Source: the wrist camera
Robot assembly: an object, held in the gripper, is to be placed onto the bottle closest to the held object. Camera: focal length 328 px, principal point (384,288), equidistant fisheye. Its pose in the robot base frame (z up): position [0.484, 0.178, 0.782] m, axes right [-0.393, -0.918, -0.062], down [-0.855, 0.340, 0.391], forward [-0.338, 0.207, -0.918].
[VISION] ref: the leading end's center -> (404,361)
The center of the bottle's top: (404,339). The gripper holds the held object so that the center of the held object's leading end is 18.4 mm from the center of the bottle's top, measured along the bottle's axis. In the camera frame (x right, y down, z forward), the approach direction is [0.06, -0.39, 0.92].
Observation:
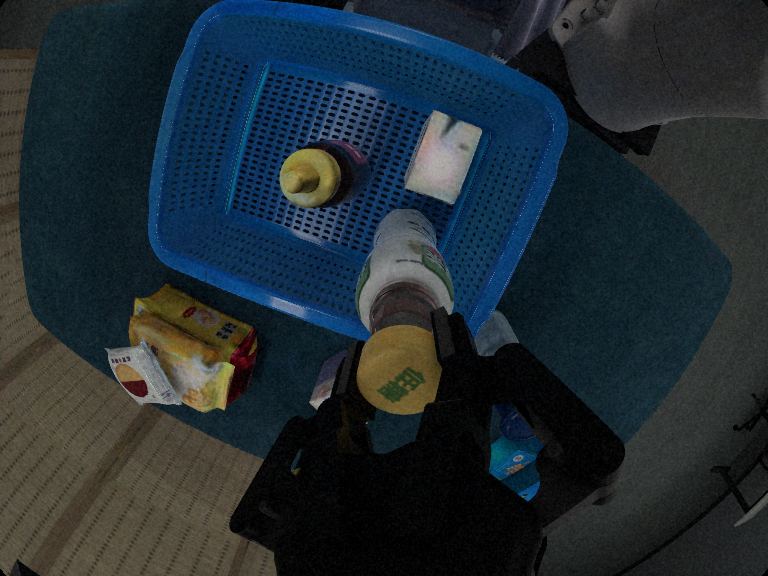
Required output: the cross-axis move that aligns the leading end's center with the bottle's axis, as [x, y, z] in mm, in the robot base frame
[0.6, 0.0, 0.0]

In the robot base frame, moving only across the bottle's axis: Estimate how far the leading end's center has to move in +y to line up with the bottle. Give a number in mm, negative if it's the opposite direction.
0.0

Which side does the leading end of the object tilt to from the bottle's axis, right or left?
Right

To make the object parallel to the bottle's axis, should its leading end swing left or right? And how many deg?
Left, 2°

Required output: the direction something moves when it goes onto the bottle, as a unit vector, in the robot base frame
[0.00, 0.00, -1.00]

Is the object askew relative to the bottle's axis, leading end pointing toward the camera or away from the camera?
Toward

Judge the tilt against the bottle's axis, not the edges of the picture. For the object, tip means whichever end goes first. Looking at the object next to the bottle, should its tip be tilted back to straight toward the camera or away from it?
Its tip should be tilted back away from the camera.

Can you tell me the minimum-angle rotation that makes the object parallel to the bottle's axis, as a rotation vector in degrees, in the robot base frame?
[3, 2, 0]
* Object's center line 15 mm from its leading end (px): (402,382)
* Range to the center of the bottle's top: 16.9 cm
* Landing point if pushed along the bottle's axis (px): (404,340)
